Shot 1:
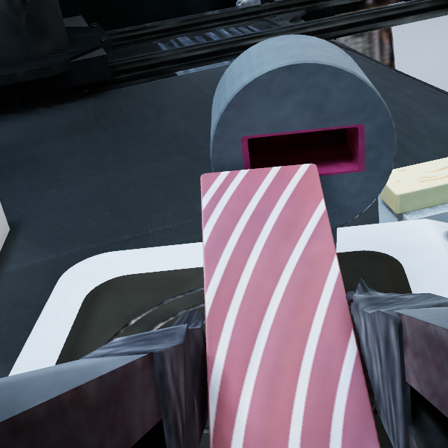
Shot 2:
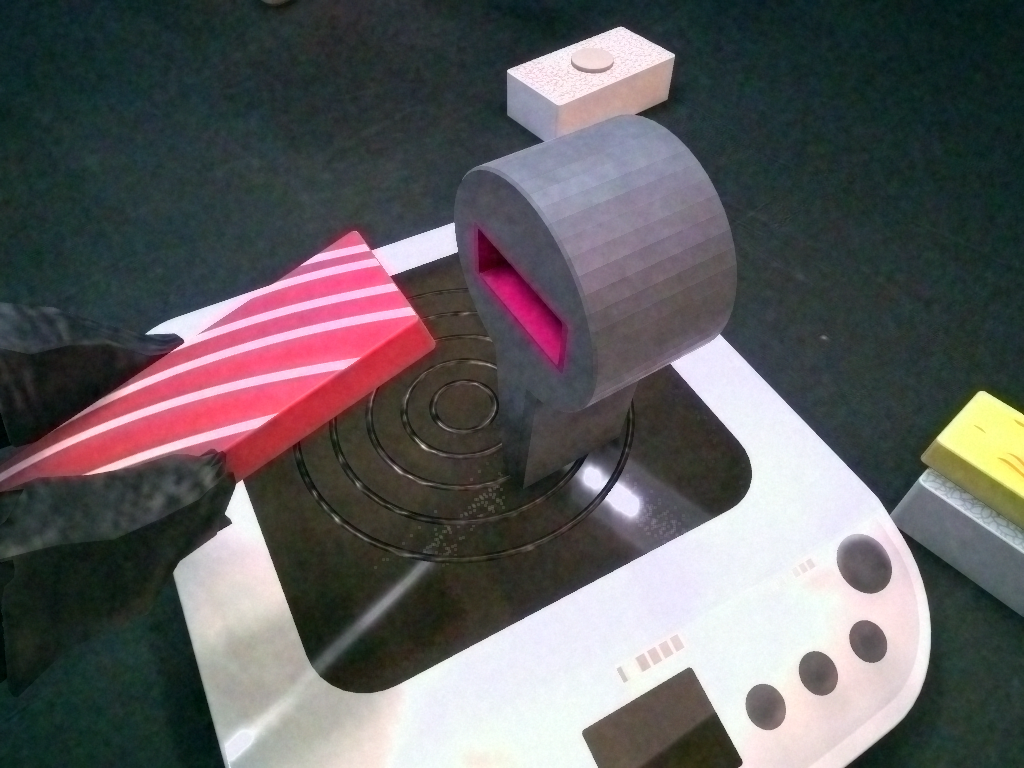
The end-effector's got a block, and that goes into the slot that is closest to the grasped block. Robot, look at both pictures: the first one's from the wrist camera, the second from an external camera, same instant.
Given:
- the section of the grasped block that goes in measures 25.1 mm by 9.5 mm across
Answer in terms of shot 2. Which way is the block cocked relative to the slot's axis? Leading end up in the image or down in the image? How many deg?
Up, 11°
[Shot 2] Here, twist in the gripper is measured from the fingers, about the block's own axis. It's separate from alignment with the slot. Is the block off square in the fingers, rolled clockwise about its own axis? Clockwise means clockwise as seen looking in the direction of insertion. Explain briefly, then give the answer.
Across its leading end, its midline runs from [365, 243] to [432, 331]
Square in the fingers, that would run from [367, 245] to [430, 329]
So it's rolled about 3° clockwise
Final answer: Yes
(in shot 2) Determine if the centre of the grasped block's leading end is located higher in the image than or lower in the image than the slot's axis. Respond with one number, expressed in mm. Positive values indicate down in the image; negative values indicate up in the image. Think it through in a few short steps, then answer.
Leading end at [397, 285], slot at [517, 296]
Gap along the axis ≈ 17.5 mm
Pushed straight in, it lands at [482, 250]
Its miss has a component of 55.5 px up in the image
Scale that way ≈ 5.61 px/mm
Offset = 55.5 / 5.61 = 9.9 mm
Final answer: -9.9
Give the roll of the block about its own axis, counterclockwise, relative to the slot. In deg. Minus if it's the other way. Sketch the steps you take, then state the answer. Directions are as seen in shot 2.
Across its leading end, its midline runs from [365, 243] to [432, 331]
Matched to the slot, that would run from [365, 243] to [431, 331]
So it's rolled about 1° clockwise
Final answer: -1
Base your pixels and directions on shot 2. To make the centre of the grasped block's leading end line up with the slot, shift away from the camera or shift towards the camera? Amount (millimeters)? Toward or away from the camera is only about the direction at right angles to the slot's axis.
Towards, 6.6 mm
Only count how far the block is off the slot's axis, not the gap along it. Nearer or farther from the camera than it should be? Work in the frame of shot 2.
farther
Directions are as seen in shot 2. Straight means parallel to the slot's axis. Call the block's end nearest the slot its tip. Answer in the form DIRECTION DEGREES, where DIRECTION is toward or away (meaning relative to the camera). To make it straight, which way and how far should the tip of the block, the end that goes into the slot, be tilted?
away 12
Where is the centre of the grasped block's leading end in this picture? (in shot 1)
[259, 183]
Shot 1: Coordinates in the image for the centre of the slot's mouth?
[304, 154]
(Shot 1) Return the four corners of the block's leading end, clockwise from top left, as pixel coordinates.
[200, 172], [316, 160], [316, 192], [205, 204]
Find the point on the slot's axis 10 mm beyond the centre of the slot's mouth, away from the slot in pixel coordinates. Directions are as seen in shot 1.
[309, 170]
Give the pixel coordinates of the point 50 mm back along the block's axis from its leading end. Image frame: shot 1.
[285, 381]
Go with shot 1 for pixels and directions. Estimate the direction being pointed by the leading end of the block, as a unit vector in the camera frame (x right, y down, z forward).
[-0.09, -0.68, 0.72]
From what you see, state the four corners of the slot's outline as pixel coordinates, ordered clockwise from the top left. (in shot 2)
[477, 227], [562, 323], [557, 367], [478, 273]
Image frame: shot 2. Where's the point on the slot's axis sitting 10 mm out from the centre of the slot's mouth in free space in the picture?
[468, 317]
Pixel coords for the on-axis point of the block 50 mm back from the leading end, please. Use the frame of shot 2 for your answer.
[152, 451]
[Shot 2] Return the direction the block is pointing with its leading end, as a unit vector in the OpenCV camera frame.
[0.81, -0.57, 0.10]
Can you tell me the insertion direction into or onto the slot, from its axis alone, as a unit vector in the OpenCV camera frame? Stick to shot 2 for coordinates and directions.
[0.85, -0.41, 0.34]
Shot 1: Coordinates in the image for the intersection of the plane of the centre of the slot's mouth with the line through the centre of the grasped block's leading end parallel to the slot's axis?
[255, 153]
